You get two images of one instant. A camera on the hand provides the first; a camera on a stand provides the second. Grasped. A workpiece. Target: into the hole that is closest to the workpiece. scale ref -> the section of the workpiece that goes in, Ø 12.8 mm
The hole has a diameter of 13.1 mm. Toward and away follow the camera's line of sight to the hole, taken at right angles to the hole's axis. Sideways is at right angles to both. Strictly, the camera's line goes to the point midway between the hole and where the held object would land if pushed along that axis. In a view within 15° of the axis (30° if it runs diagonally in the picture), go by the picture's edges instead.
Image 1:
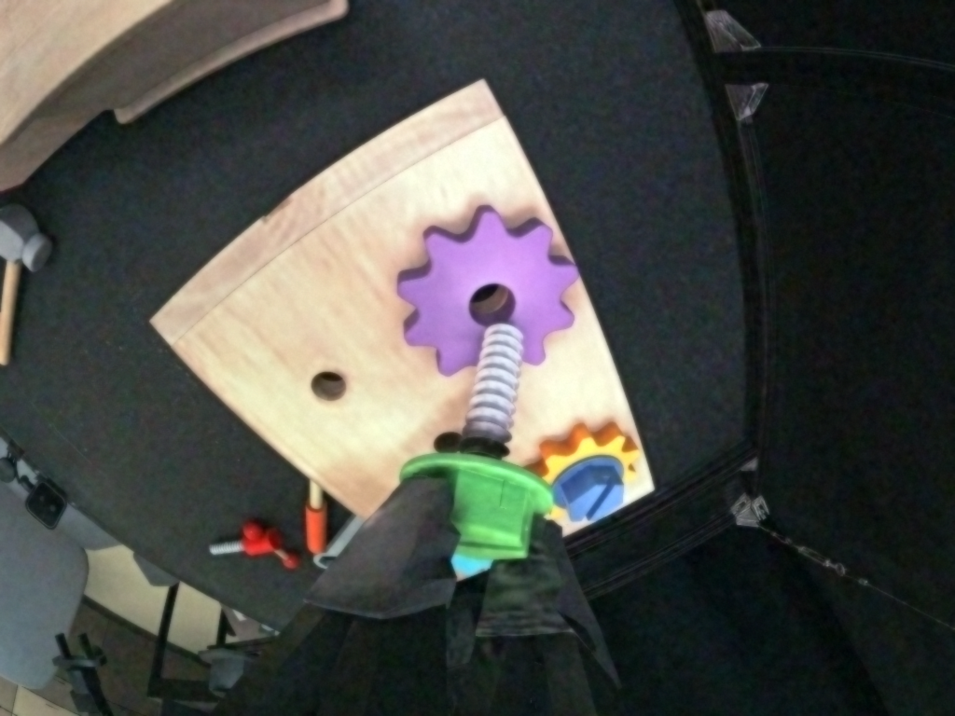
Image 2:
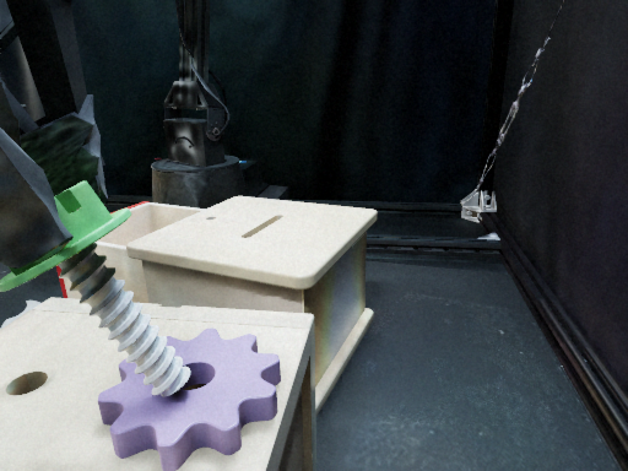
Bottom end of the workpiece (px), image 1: (503, 336)
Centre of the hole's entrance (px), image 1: (492, 305)
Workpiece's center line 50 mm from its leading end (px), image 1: (472, 502)
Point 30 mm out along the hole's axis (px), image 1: (521, 364)
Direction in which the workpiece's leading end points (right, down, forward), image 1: [0.17, -0.74, 0.65]
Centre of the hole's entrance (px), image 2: (193, 375)
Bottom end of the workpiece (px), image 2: (174, 382)
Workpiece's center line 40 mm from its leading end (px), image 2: (88, 270)
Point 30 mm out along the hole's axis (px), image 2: (180, 287)
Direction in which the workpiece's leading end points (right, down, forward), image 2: [0.45, 0.83, 0.32]
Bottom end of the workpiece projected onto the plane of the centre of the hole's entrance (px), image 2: (176, 393)
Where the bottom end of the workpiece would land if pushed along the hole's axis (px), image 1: (500, 329)
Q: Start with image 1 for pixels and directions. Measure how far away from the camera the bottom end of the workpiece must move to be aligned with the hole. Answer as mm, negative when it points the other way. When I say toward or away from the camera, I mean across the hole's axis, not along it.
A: -8.4
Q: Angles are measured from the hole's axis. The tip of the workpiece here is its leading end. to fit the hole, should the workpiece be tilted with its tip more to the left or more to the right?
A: left
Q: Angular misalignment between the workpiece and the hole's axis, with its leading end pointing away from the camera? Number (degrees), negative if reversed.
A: -7
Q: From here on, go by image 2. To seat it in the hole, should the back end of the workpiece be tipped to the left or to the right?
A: right
